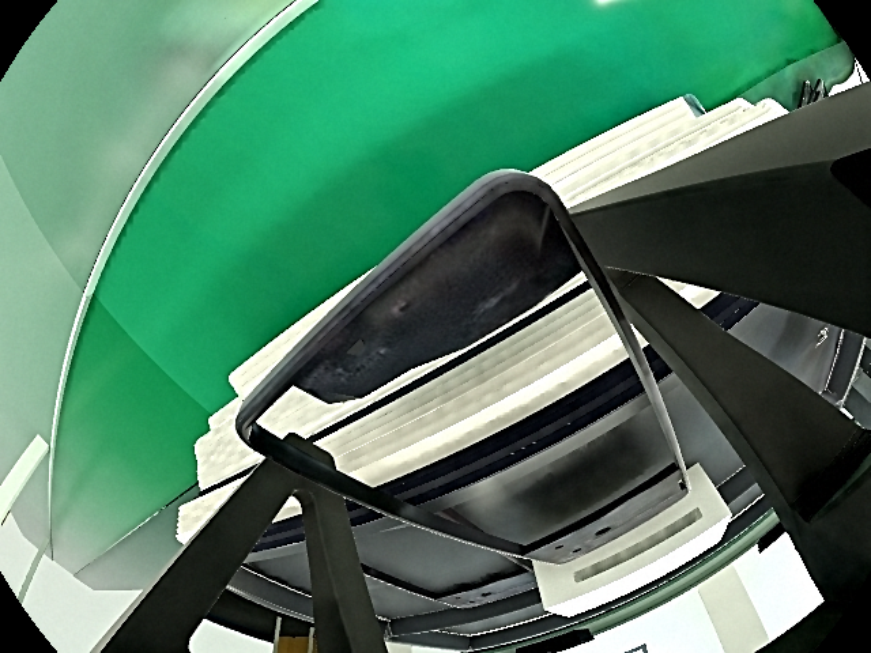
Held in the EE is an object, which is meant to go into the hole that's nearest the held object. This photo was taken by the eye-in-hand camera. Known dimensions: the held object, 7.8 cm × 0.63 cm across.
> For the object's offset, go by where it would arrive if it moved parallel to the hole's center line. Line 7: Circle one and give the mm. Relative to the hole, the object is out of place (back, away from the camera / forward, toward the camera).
Back, away from the camera, 7.6 mm

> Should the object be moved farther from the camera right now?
No

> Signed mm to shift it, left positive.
-4.1 mm

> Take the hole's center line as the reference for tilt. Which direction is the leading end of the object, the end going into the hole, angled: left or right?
right

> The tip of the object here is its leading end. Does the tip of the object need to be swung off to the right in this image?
No.

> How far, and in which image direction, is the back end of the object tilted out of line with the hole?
9° to the left

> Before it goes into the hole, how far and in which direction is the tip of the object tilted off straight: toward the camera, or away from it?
5° away from the camera
